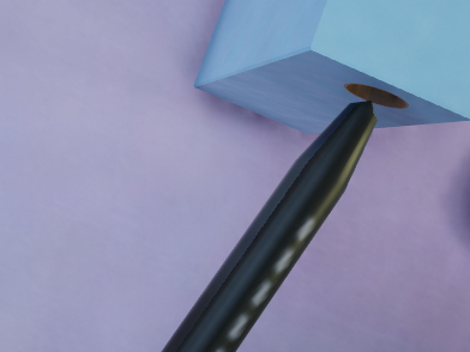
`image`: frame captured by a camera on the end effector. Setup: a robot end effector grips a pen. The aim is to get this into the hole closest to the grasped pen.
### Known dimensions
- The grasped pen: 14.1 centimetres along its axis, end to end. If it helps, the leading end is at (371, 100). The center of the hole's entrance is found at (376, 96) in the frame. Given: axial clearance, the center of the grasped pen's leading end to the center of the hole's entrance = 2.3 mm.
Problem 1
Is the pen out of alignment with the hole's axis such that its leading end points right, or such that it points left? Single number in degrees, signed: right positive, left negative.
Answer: +14

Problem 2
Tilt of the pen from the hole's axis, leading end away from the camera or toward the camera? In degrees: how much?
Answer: 6° away

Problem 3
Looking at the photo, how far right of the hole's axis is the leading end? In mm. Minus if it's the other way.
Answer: -1

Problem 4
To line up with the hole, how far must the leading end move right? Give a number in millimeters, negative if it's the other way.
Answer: +1

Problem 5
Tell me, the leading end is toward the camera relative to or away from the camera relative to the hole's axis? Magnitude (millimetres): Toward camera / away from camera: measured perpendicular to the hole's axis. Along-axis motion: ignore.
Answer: 6 mm toward

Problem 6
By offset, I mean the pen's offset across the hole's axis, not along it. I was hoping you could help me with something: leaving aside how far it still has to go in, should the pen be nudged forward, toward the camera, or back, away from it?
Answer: back
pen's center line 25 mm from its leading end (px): (293, 213)
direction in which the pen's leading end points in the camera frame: [0.57, -0.81, 0.13]
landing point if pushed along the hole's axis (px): (375, 88)
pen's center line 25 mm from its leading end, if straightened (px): (324, 231)
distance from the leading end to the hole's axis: 6 mm
